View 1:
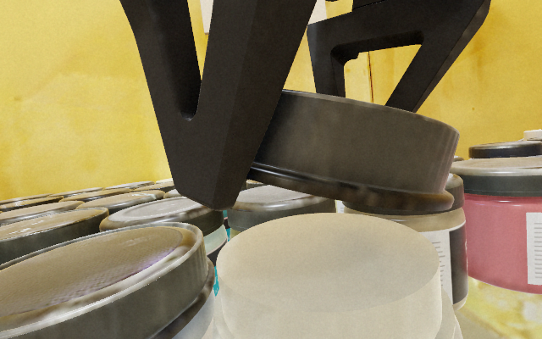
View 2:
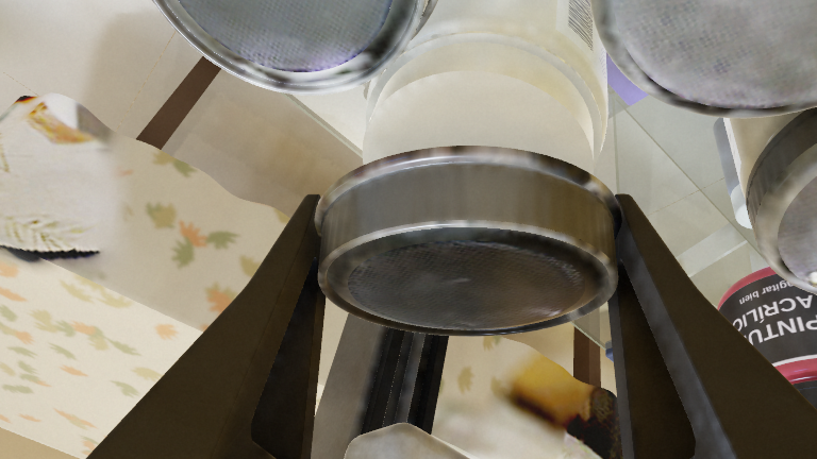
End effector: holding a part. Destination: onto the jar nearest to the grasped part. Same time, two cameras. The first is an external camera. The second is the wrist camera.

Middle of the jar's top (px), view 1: (316, 242)
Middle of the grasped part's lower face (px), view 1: (307, 167)
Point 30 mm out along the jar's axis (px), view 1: (306, 144)
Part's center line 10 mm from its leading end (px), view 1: (314, 134)
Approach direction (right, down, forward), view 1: [0.12, 0.99, 0.09]
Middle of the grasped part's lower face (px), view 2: (464, 232)
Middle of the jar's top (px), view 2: (473, 171)
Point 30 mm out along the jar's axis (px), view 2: (457, 255)
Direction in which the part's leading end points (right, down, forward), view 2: [0.04, -0.89, 0.46]
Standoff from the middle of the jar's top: 23 mm
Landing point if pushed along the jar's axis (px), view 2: (476, 169)
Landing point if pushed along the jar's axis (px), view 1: (315, 240)

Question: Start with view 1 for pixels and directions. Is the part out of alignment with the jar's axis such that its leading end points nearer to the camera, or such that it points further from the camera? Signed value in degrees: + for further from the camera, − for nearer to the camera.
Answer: 1

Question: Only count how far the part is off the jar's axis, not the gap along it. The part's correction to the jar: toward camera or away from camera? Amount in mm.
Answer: Toward camera, 1 mm.

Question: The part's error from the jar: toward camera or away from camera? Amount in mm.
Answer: Away from camera, 1 mm.

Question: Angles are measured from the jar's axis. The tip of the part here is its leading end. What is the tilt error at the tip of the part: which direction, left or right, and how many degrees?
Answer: Left, 18°

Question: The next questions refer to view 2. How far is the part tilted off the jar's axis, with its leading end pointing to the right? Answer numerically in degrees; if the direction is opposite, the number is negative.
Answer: -9
